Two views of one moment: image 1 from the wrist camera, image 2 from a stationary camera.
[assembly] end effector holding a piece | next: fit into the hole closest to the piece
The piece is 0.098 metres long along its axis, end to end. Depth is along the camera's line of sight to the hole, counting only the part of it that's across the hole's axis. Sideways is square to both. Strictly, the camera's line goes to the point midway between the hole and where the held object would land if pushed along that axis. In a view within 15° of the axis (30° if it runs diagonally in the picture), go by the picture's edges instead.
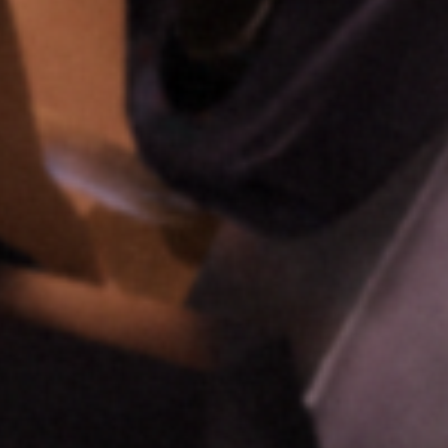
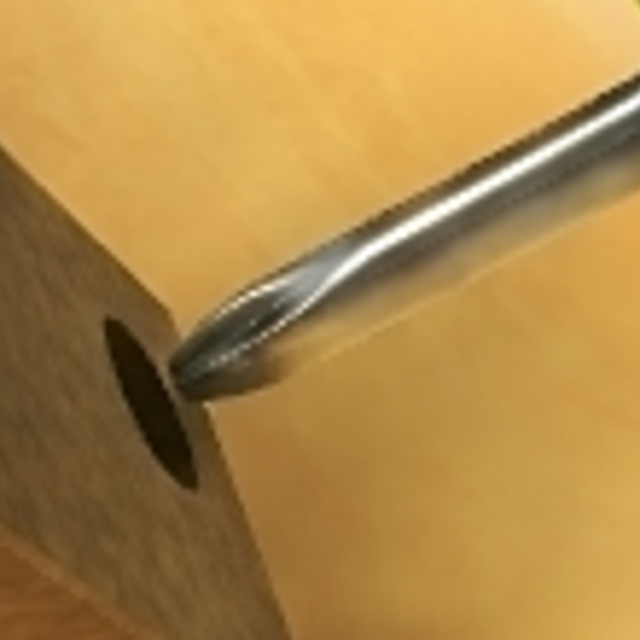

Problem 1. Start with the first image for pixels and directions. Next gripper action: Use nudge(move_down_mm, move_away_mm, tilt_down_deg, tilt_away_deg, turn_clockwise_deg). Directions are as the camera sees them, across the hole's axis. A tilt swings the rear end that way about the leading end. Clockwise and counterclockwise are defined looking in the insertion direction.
nudge(-0.4, 0.4, -1, 1, 0)
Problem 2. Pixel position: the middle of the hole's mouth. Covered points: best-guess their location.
[206, 211]
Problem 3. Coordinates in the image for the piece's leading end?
[193, 209]
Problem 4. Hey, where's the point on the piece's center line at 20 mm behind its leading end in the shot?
[60, 148]
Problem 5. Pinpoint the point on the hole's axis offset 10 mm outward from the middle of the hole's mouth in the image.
[142, 180]
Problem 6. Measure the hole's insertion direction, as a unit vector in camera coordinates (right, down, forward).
[0.65, 0.29, 0.71]
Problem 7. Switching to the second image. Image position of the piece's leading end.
[177, 382]
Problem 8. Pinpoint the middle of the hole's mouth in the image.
[151, 404]
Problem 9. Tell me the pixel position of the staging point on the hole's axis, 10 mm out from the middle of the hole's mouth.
[289, 334]
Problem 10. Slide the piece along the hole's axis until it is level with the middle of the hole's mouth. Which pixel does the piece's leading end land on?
[146, 398]
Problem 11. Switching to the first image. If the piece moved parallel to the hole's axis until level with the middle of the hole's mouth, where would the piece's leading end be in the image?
[207, 216]
